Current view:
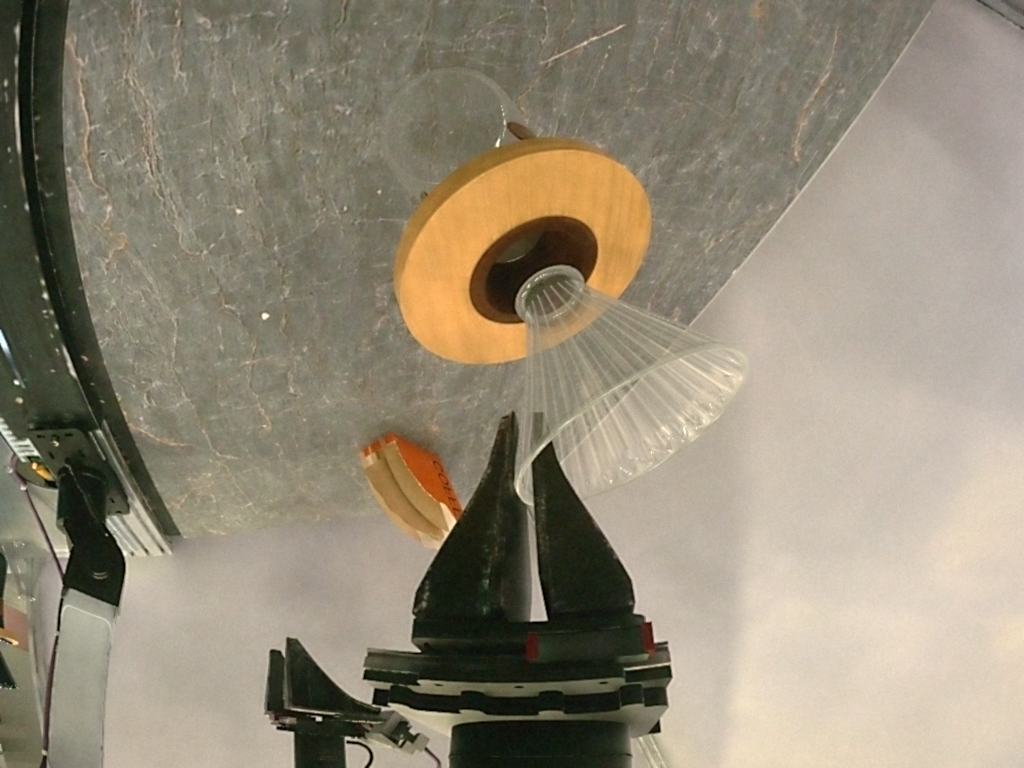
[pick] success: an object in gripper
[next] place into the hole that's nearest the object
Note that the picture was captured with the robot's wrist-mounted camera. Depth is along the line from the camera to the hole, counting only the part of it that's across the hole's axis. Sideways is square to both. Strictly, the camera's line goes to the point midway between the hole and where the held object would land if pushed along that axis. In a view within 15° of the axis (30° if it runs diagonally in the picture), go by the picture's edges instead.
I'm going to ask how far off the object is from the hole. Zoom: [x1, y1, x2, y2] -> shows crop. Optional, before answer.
[440, 150, 750, 460]
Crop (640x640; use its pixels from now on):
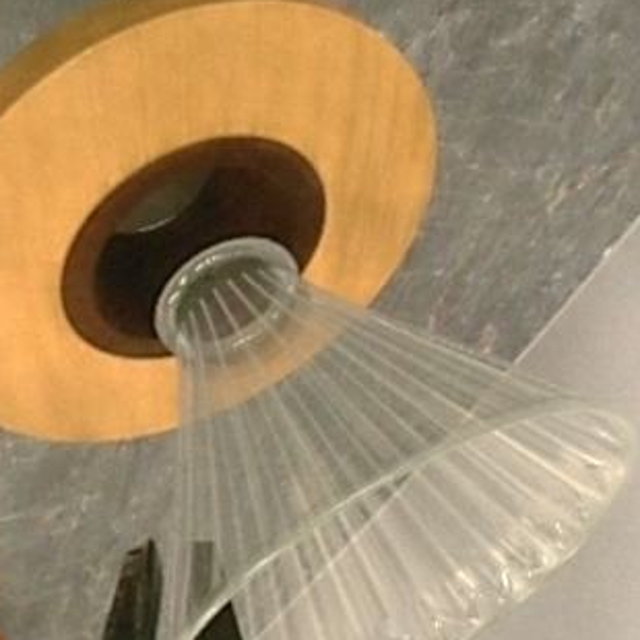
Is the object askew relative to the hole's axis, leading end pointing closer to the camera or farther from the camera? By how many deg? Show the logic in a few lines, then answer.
If it were straight, the object would be seen about 53° from end-on
It's seen about 50° from end-on
Its back end leans 53 - 50 = 3° closer to the camera, so its leading end points farther from the camera
Answer: 3° farther
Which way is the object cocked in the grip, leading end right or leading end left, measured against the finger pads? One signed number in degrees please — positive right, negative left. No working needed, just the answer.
-20
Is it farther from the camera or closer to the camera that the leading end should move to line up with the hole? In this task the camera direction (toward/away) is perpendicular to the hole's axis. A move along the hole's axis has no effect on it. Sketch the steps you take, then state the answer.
Leading end at (225, 297), hole at (199, 257)
Gap along the axis ≈ 4.3 mm
Pushed straight in, it lands at (217, 284)
Its miss has a component of 32.0 px farther from the camera
Scale that way ≈ 2.93 px/mm
Offset = 32.0 / 2.93 = 10.9 mm
Answer: Closer
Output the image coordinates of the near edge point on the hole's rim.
(156, 192)
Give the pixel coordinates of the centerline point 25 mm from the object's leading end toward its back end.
(277, 376)
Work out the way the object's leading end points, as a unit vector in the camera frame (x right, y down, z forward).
[-0.37, -0.76, 0.54]
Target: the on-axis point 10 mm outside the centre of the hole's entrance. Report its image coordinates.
(220, 288)
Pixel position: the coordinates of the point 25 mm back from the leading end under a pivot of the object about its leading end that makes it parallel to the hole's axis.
(278, 380)
